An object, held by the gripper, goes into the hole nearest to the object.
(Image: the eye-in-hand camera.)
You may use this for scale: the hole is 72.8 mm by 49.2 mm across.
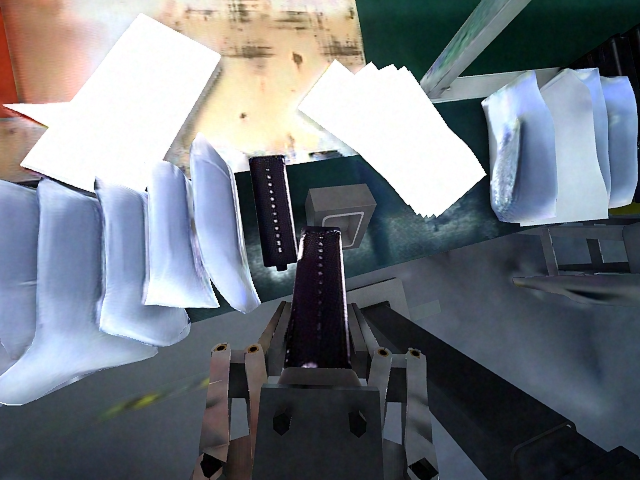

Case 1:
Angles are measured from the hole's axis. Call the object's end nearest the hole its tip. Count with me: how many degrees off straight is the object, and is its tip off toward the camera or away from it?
12.9 degrees, away from the camera.

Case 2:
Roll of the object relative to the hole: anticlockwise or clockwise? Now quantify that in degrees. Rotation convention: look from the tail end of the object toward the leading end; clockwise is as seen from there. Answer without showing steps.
0.5° anticlockwise

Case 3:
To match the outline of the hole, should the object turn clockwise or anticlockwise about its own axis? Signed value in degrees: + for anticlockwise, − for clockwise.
-0.5

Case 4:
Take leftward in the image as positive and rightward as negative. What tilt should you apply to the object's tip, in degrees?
10.1°

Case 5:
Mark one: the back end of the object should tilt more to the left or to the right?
right

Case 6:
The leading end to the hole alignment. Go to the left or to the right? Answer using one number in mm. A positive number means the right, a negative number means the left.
30.9

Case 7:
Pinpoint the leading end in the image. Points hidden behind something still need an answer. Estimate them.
(320, 245)

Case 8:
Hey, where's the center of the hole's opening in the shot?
(339, 233)

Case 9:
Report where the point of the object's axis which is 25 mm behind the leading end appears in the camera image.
(319, 259)

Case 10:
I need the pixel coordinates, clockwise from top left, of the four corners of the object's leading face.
(301, 225), (340, 226), (335, 261), (303, 260)

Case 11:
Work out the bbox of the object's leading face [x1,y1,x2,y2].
[301, 225, 340, 261]

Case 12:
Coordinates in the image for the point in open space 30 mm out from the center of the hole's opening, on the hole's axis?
(345, 251)

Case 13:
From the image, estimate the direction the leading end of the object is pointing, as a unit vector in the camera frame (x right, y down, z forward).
[0.02, -0.71, 0.71]

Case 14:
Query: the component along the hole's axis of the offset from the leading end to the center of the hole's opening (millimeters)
12.9

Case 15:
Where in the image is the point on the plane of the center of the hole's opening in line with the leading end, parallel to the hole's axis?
(318, 237)
